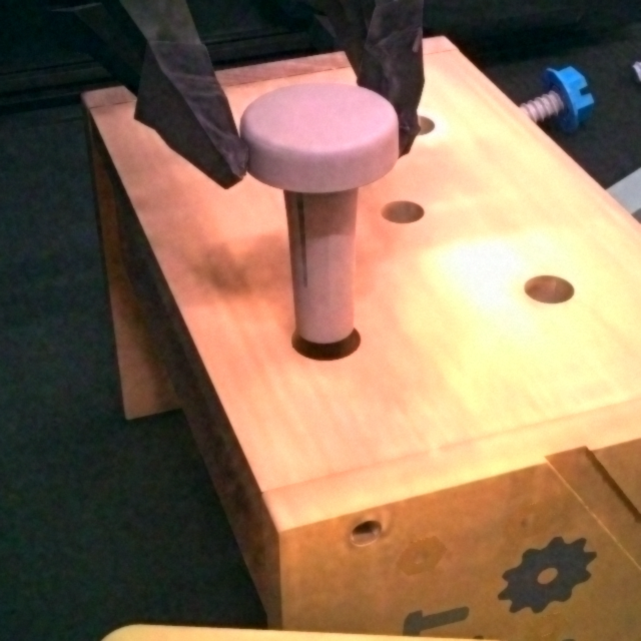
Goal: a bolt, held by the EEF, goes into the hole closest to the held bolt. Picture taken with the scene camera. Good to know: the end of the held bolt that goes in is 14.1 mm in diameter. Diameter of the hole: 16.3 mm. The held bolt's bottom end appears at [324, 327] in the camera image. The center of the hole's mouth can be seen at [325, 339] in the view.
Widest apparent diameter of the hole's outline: 69 px
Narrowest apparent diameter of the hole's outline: 41 px
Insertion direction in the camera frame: [0.01, 0.81, 0.59]
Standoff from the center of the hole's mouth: 2.3 mm
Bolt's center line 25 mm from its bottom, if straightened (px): [323, 237]
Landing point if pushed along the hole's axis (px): [324, 335]
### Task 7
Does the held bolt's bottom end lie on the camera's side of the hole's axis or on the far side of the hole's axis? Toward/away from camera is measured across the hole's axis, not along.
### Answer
Far side
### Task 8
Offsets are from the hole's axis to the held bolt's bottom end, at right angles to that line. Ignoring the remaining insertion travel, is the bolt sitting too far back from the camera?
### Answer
Yes.
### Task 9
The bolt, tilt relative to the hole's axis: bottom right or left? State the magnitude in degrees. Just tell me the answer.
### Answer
1° right
